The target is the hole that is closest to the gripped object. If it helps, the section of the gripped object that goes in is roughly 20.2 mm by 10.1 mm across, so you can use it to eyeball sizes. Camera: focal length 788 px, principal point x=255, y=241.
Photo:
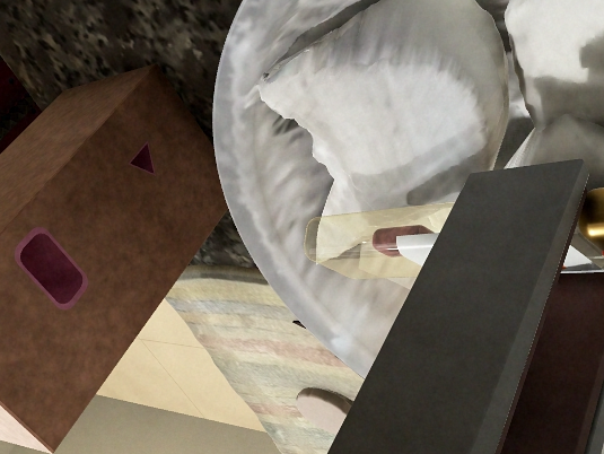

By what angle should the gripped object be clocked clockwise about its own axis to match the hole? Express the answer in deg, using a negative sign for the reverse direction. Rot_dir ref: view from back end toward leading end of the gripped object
+27.6
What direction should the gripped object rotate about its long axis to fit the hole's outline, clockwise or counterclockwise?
clockwise
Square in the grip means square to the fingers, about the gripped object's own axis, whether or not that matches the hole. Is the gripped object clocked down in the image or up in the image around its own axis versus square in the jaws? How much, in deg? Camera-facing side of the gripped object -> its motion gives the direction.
down, 26.7°
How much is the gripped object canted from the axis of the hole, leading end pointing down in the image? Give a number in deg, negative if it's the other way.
+1.7
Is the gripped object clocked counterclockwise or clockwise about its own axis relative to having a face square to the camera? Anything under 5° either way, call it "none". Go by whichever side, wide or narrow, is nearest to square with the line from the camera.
clockwise
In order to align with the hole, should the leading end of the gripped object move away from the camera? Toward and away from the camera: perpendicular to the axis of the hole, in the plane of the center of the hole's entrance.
no
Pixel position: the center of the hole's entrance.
x=52, y=268
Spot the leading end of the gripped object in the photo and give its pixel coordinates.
x=327, y=249
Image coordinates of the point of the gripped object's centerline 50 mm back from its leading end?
x=543, y=233
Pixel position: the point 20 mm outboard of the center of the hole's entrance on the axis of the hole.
x=93, y=268
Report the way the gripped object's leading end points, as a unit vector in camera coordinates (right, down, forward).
[-0.72, 0.06, 0.69]
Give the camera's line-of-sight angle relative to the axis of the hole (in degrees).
32.5°
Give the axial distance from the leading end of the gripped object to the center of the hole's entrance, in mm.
88.6 mm
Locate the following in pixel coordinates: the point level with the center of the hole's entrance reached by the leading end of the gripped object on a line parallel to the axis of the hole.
x=95, y=257
